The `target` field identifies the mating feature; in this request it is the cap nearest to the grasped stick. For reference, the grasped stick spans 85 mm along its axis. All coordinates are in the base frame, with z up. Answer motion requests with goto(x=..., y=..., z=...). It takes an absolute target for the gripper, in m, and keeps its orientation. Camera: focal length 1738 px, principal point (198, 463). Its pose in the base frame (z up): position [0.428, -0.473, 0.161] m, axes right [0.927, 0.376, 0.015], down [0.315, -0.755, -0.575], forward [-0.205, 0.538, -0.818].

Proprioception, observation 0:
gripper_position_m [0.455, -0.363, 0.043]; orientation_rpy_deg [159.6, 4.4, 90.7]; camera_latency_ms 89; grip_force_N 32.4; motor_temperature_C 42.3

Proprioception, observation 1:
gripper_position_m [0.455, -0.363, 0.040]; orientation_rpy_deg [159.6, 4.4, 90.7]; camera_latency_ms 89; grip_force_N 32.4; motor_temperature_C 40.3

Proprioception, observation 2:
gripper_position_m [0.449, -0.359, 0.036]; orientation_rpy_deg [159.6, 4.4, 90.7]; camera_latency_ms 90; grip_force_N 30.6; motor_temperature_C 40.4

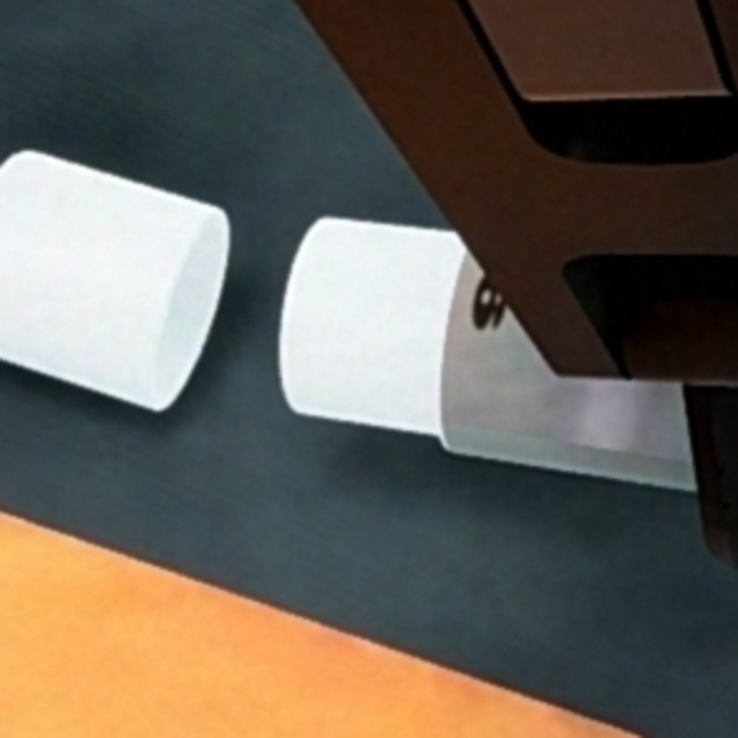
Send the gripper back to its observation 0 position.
goto(x=0.455, y=-0.363, z=0.043)
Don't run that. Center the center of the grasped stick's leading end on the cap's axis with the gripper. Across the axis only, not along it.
goto(x=0.449, y=-0.354, z=0.024)
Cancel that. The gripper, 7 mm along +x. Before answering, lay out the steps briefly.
Now at [0.449, -0.359, 0.036]
Move by [0.007, 0.000, 0.000]
x: 0.449 + 0.007 = 0.456
y: -0.359 + 0.000 = -0.359
z: 0.036 + 0.000 = 0.036
Answer: goto(x=0.456, y=-0.359, z=0.036)
